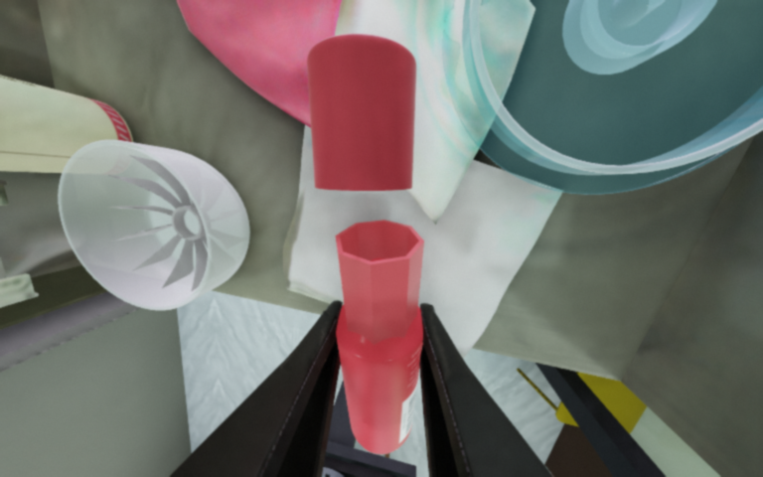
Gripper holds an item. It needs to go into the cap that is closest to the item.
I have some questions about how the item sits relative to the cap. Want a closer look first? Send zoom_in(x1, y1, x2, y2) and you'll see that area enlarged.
zoom_in(200, 87, 590, 477)
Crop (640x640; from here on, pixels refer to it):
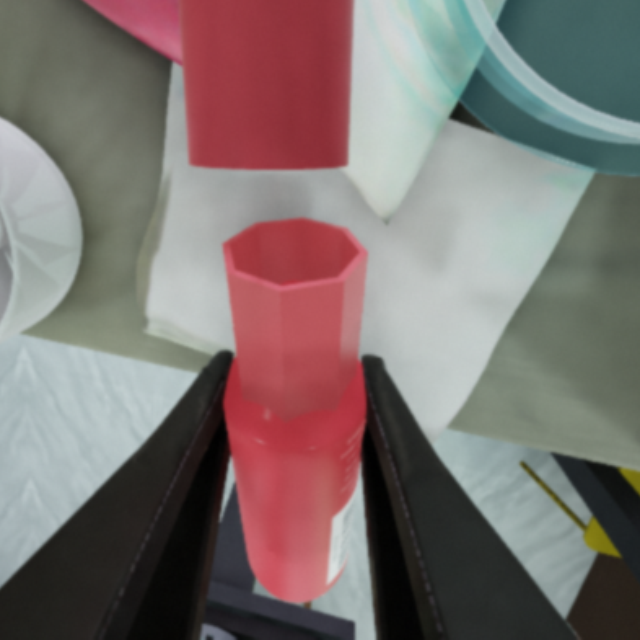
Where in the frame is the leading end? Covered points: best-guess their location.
(293, 247)
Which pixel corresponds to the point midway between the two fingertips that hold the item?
(297, 367)
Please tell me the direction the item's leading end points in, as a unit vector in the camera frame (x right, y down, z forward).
[-0.01, -0.87, -0.49]
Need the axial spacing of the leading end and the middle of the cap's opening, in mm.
15.0 mm
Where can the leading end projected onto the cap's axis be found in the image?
(270, 231)
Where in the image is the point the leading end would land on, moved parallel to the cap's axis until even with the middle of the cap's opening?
(293, 168)
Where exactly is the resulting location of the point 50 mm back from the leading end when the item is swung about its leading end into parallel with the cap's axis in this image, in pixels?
(292, 454)
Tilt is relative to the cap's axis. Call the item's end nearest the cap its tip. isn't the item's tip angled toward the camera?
yes
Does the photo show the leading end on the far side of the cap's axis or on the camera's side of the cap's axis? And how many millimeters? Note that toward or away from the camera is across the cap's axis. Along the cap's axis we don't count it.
Hard to tell from this view: probably between 19.0 mm to the camera's side and 3.0 mm to the far side. I'd look again from closer, or from another side.
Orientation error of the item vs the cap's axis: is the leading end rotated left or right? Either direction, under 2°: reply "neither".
neither
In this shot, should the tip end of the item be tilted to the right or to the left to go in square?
It should be tilted to the right.
